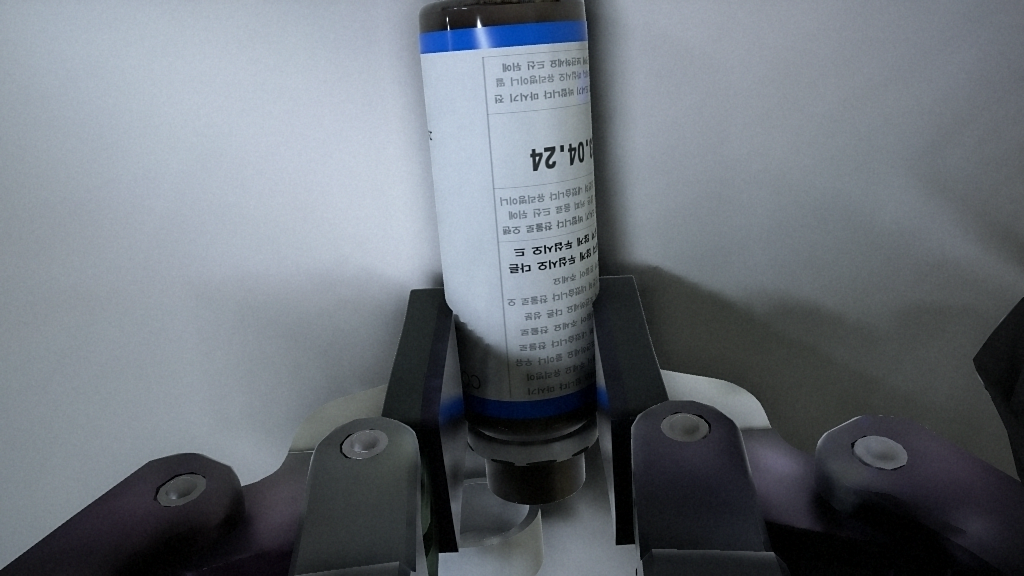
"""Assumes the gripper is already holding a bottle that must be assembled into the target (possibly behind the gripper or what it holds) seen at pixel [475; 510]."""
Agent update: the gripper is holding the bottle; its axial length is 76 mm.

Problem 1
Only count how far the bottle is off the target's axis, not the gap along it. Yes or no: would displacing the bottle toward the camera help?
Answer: Yes
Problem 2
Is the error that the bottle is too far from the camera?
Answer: Yes
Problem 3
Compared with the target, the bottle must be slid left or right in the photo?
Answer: Left
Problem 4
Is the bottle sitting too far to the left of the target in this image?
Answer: No
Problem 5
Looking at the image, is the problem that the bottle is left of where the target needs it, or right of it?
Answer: It's right of it.
